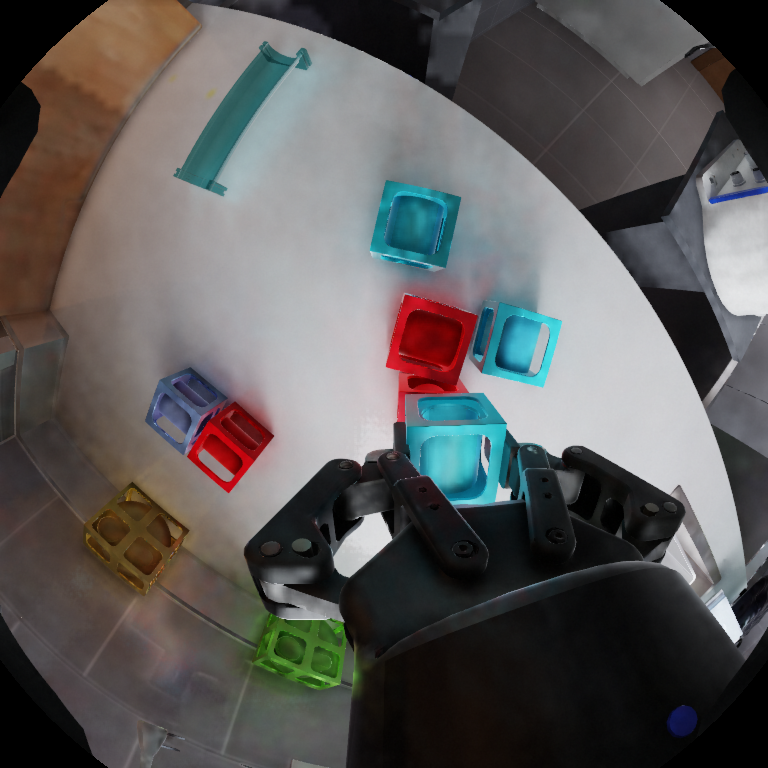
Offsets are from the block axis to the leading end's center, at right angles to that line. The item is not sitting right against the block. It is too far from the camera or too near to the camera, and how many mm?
Too near to the camera, by 3.9 mm.
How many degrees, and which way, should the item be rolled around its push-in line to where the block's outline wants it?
2° clockwise.
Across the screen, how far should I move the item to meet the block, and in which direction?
5.6 mm to the left
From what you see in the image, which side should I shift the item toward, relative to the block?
The left
